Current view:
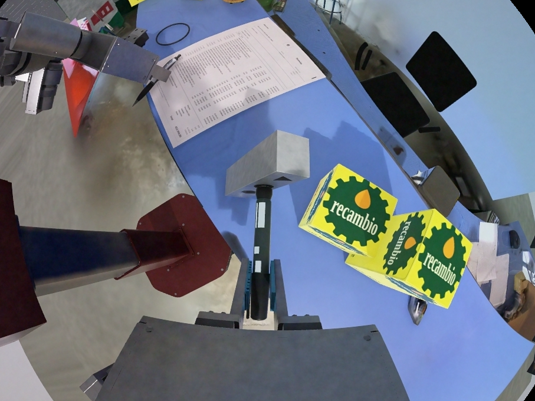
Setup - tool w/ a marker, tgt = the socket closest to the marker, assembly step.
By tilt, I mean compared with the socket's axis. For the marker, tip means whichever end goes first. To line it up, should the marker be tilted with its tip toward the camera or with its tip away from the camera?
Tilt it 10° with its tip toward the camera.
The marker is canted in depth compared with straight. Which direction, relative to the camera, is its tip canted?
Away from the camera
